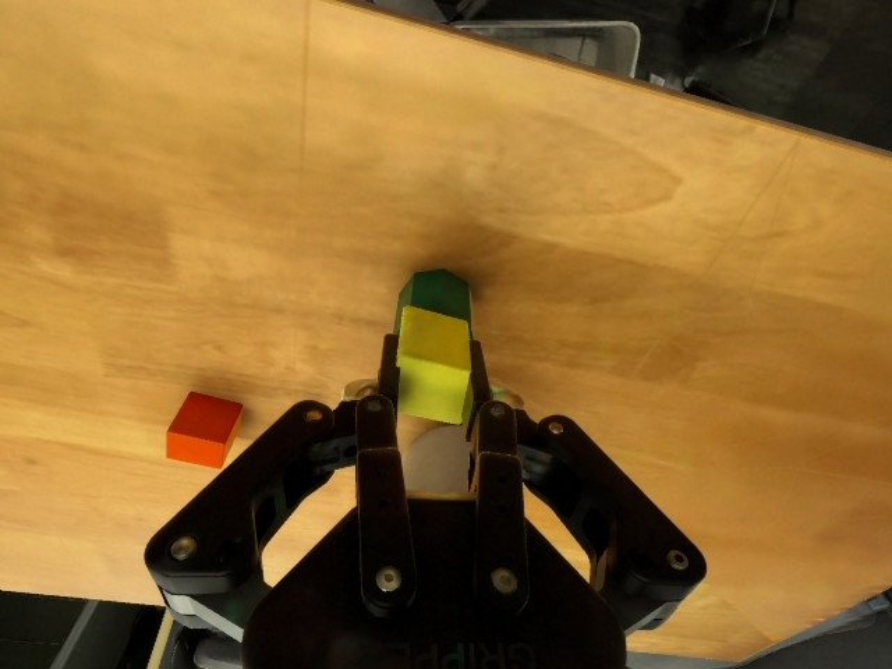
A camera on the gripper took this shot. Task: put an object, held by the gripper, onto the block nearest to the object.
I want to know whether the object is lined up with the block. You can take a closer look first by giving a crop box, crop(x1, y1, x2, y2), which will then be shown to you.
crop(320, 180, 540, 400)
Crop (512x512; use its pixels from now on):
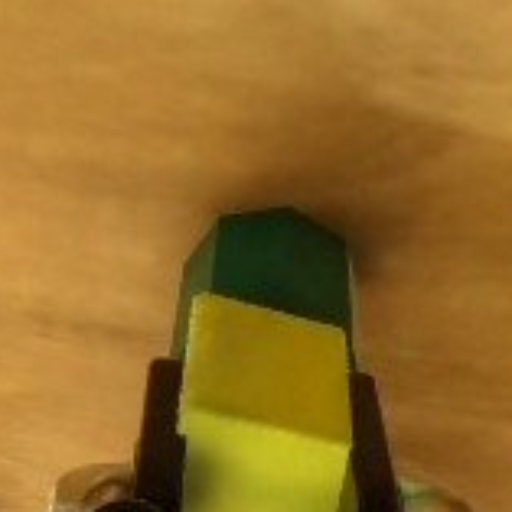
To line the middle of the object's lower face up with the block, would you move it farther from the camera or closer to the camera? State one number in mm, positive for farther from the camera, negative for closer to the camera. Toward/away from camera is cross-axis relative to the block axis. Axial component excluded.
11.7
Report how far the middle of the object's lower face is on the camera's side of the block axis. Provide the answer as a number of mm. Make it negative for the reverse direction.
11.7
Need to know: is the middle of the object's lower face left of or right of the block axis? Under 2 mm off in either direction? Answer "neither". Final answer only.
neither
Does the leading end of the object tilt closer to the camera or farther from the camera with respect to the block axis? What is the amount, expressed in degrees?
Farther, 4°
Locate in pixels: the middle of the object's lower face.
(263, 370)
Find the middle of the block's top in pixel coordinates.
(266, 387)
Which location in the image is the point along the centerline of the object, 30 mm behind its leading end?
(261, 478)
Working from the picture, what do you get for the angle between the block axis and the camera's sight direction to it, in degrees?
41°
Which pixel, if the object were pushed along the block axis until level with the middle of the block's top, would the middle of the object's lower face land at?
(264, 341)
